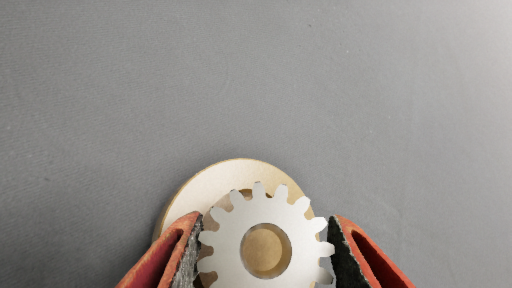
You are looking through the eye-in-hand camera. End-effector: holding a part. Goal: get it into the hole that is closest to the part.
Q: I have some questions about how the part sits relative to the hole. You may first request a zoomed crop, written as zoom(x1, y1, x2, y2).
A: zoom(140, 58, 370, 288)
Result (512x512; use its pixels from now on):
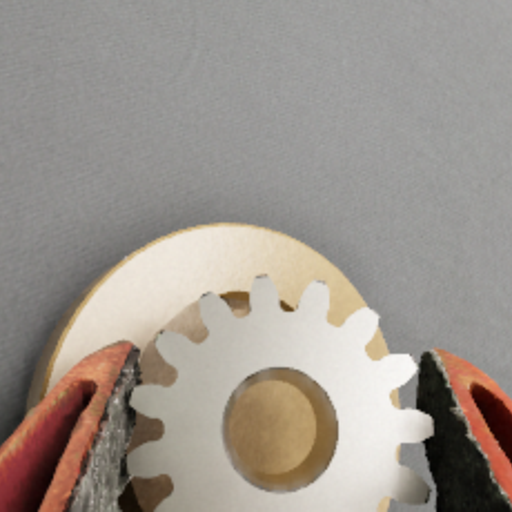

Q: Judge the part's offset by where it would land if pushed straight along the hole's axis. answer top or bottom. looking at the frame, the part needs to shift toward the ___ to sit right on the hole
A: top

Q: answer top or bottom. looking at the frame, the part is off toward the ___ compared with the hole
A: bottom

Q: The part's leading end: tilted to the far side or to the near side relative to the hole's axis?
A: far side

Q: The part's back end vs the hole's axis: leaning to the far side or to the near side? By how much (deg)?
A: near side, 26°

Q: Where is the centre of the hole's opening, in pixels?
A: x=245, y=417

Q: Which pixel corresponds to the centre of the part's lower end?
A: x=272, y=425

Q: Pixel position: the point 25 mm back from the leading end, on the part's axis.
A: x=280, y=427

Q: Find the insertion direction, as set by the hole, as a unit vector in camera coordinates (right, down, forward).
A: [-0.45, 0.26, 0.85]

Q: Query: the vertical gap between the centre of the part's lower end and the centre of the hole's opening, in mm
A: 10.6 mm

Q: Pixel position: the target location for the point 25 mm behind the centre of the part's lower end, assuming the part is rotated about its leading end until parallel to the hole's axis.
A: x=358, y=439

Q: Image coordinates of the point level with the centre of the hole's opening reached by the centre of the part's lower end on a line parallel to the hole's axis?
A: x=246, y=421
